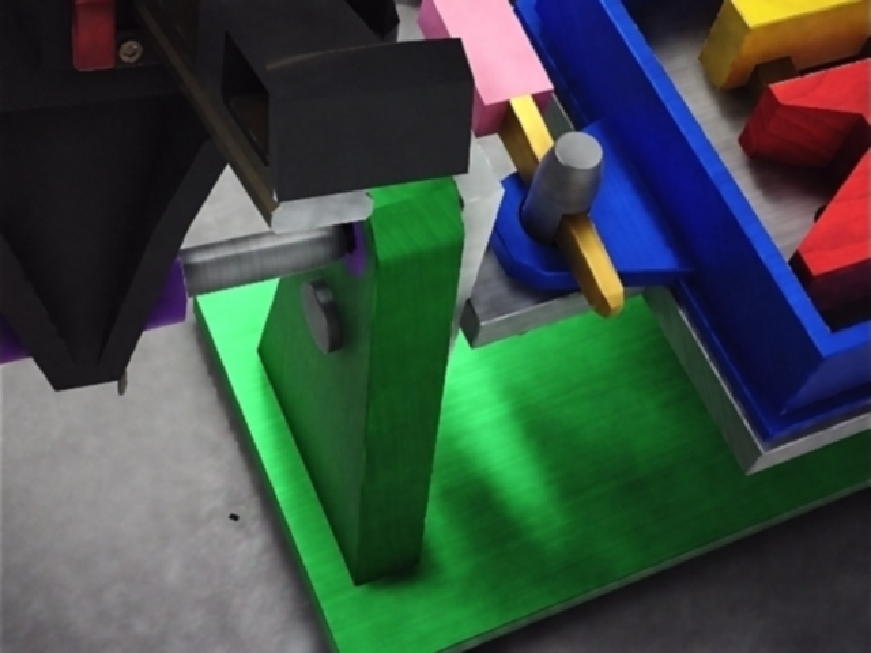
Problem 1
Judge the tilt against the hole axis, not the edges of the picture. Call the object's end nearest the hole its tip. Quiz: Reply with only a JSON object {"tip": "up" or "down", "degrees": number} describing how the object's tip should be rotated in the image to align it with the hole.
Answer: {"tip": "up", "degrees": 5}

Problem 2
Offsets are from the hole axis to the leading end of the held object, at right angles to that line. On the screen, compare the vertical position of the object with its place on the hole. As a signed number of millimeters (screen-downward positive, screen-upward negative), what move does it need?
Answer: -2.1 mm

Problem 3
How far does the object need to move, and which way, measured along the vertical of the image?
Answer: 2.1 mm toward the top

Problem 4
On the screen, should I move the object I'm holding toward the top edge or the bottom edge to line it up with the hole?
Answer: top

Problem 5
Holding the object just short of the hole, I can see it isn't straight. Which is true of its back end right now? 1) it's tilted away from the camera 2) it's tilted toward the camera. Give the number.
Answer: 2

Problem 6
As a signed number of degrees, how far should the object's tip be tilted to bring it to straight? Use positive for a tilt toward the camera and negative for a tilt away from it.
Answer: +4°

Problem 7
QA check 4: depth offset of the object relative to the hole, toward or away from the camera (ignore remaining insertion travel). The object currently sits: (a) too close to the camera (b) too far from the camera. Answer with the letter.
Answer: b

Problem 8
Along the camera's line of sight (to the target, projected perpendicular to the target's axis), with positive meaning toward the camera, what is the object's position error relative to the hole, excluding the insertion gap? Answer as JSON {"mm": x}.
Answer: {"mm": -1.9}
